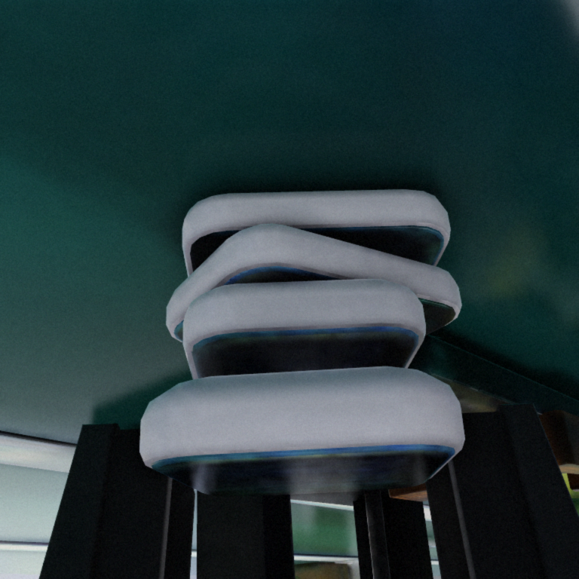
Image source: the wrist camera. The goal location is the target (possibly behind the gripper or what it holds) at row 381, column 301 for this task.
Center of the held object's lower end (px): (304, 400)
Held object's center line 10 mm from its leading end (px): (308, 473)
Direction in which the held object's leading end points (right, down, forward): [-0.04, -0.93, 0.37]
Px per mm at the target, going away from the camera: 1.8
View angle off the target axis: 72°
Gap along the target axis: 9 mm
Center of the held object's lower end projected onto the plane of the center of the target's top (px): (300, 340)
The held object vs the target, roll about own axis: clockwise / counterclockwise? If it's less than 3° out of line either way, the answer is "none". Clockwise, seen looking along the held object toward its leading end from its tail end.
Counterclockwise
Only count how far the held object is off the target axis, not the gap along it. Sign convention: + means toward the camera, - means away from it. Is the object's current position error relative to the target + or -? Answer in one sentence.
The error is +.
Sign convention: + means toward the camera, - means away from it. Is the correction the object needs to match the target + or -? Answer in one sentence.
The correction is -.
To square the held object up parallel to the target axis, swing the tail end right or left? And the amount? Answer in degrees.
Right, 1°
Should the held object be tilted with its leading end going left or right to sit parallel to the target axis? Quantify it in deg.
Left, 1°
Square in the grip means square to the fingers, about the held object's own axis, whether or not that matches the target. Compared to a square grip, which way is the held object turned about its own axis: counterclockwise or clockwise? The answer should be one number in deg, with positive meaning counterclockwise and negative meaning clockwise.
+3
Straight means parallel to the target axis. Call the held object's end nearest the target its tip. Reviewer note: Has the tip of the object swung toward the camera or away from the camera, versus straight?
The tip has swung 4° toward the camera.
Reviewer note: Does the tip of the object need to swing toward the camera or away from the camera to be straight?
The tip needs to swing 4° away from the camera.
